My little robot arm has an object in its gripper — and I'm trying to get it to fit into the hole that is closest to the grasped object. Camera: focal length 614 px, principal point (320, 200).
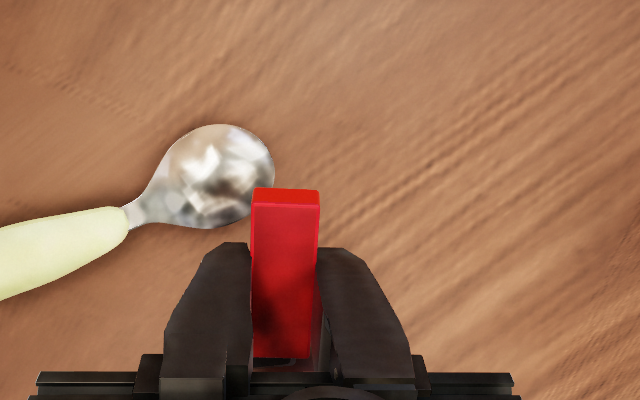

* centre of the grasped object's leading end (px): (279, 348)
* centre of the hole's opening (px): (259, 355)
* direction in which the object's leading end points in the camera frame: [-0.07, 0.87, 0.49]
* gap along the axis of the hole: 2.6 mm
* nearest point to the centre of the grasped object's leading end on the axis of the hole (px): (257, 347)
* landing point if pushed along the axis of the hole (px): (281, 356)
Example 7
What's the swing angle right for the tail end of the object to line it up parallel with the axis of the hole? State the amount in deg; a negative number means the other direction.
-12
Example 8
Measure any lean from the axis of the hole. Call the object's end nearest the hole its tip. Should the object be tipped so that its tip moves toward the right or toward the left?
Its tip should move toward the right.
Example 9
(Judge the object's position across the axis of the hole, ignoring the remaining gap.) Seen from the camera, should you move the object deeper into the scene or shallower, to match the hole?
Deeper
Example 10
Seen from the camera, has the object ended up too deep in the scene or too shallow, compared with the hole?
Too shallow
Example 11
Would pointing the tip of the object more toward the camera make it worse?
No
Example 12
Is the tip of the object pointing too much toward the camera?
No
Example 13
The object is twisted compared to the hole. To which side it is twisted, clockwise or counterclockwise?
Counterclockwise
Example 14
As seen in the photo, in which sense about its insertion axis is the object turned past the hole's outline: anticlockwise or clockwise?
anticlockwise
